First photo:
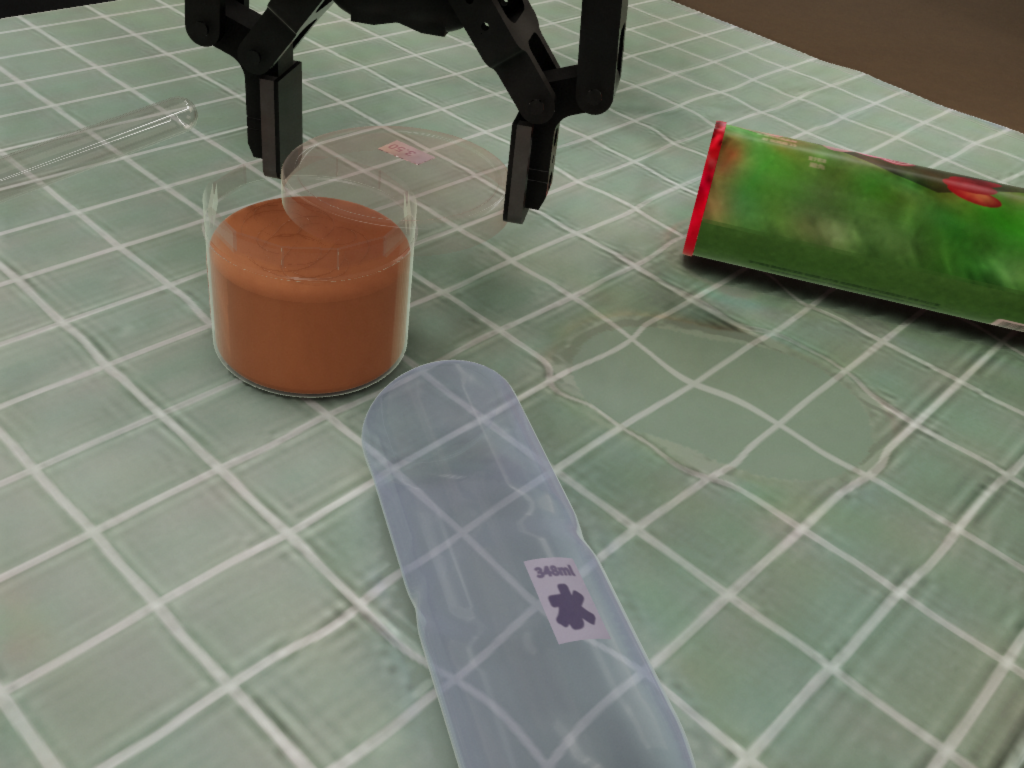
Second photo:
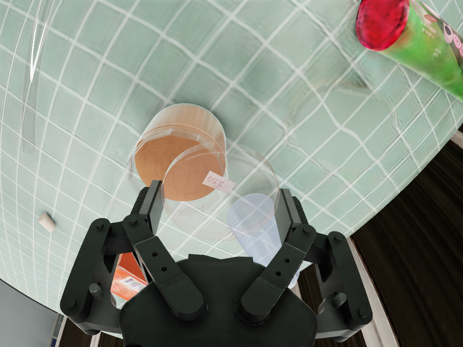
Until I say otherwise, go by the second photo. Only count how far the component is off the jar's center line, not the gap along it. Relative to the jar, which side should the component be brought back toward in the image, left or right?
Left

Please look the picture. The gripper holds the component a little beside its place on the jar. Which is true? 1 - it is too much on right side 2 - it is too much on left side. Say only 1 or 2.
1
